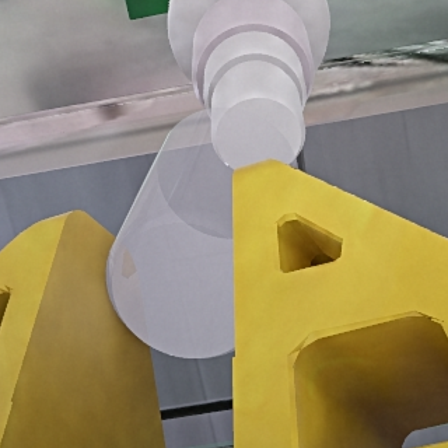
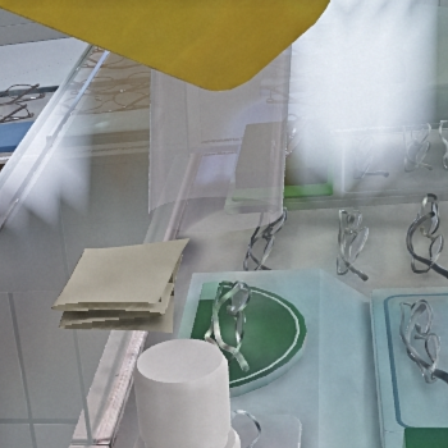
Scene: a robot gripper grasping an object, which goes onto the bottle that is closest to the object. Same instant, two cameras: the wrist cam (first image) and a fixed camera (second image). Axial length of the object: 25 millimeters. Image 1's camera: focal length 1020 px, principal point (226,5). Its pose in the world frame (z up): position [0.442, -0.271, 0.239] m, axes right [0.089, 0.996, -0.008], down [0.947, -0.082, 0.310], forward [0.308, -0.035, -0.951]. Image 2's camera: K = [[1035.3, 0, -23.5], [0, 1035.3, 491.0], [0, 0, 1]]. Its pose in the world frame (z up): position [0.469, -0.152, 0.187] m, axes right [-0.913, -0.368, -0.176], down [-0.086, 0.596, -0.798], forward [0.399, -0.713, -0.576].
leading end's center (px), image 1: (227,174)
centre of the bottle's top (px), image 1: (258,137)
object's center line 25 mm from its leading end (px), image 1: (186,291)
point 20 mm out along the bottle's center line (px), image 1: (261,213)
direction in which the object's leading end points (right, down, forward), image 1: [0.15, -0.27, 0.95]
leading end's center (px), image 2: (214,213)
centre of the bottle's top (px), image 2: (179,359)
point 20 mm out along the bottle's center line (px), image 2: (169,219)
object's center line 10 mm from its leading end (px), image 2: (217,130)
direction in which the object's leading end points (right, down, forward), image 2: [0.08, 0.87, 0.49]
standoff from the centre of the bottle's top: 19 mm
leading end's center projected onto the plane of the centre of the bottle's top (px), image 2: (220,347)
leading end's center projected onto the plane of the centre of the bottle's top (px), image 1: (228,106)
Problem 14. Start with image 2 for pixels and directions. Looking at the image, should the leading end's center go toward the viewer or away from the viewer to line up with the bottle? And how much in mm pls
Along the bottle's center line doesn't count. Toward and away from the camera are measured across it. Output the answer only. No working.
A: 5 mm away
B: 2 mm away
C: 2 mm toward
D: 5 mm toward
C
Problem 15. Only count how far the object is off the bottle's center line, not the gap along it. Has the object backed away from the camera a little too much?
Yes
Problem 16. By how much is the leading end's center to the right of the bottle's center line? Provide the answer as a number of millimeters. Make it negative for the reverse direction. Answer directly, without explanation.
+6
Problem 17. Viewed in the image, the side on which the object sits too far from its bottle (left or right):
Right
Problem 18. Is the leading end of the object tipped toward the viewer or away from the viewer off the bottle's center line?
toward
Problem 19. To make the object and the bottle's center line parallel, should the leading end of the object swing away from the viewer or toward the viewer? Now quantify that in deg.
away, 7.0°
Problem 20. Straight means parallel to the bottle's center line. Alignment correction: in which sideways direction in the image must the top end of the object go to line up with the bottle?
Left
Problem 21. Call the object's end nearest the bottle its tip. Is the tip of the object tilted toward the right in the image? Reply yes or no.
no
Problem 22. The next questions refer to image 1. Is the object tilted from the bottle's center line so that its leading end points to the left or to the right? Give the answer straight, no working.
right
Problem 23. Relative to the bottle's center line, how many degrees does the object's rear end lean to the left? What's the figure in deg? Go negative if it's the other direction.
+8.1
